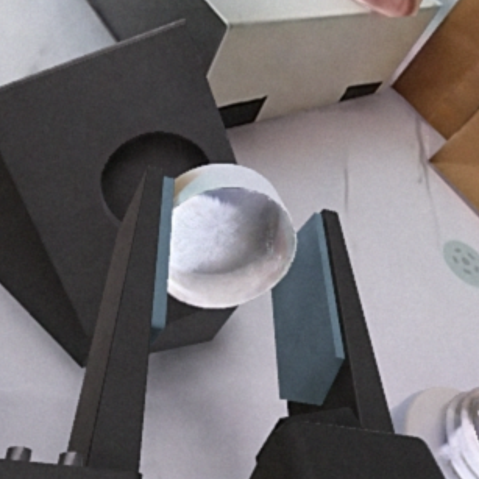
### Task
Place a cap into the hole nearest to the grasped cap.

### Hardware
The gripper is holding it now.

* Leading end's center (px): [216, 221]
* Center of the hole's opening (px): [158, 187]
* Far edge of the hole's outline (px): [174, 239]
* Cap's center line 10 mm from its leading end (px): [222, 242]
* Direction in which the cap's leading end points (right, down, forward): [-0.13, -0.43, 0.90]
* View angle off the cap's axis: 36°
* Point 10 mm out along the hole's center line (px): [160, 197]
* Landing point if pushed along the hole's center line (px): [199, 180]

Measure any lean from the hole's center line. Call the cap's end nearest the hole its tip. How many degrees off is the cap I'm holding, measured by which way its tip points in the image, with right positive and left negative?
4°

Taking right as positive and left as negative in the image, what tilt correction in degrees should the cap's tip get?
-4°

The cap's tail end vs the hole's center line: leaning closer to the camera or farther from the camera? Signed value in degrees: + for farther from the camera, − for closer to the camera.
12

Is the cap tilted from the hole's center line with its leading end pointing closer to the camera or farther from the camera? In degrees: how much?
12° closer
